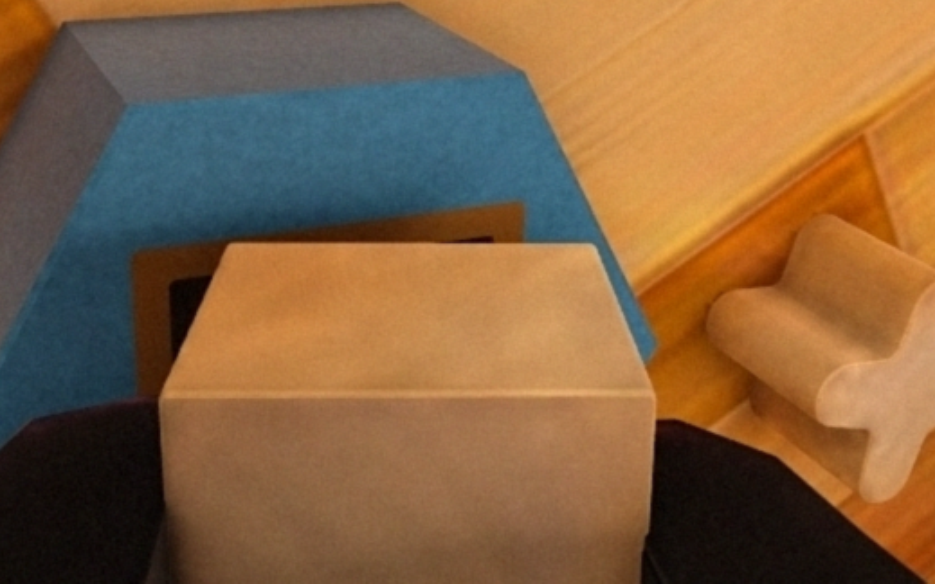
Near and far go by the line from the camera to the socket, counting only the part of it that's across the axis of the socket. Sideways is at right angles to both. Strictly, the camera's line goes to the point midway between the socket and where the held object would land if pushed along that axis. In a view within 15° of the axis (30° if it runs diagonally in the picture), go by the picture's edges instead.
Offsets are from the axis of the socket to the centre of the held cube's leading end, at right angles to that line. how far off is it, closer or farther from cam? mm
closer, 7.2 mm

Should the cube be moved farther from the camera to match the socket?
Yes

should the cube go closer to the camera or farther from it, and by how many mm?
farther from the camera, 7.2 mm

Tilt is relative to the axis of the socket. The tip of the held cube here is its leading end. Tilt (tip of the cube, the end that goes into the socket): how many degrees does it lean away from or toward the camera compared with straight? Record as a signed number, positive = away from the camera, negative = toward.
18°

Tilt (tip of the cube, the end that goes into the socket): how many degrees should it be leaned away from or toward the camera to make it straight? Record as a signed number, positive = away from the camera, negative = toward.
-18°

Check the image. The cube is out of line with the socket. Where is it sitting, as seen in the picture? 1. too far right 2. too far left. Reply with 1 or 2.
1

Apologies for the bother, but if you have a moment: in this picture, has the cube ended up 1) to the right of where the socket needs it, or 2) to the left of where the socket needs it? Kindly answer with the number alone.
1

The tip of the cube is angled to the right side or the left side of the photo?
It is angled to the right side.

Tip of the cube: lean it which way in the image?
Left

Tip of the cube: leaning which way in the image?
Right
